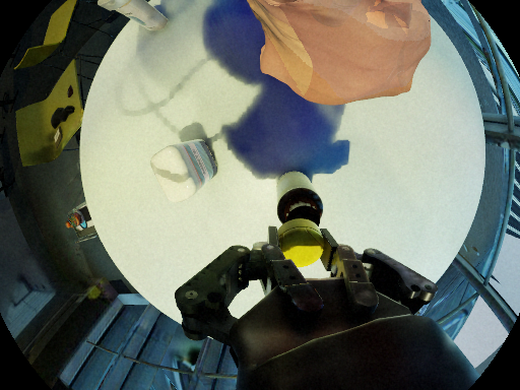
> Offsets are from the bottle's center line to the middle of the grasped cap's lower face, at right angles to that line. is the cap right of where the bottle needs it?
no

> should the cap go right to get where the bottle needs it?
yes

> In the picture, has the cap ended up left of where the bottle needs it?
Yes

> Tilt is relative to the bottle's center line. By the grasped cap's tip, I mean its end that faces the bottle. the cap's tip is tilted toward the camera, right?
yes

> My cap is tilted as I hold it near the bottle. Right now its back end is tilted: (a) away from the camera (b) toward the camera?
a

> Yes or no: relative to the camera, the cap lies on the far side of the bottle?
Yes

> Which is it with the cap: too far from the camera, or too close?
Too far from the camera, 3.7 mm.
